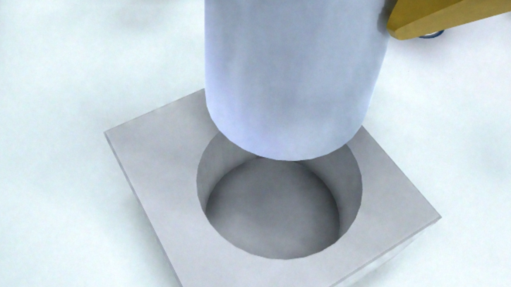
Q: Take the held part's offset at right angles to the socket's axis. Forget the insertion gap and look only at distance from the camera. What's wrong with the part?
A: Too far from the camera.
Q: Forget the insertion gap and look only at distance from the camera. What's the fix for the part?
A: Move it toward the camera.
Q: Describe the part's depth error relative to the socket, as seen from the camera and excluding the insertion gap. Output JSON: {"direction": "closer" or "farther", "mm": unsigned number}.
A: {"direction": "farther", "mm": 24}
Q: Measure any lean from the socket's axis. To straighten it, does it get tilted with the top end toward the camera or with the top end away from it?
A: Top toward
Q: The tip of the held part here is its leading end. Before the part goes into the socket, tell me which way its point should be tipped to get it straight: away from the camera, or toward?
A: Away
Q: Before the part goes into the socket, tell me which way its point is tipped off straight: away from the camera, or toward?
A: Toward
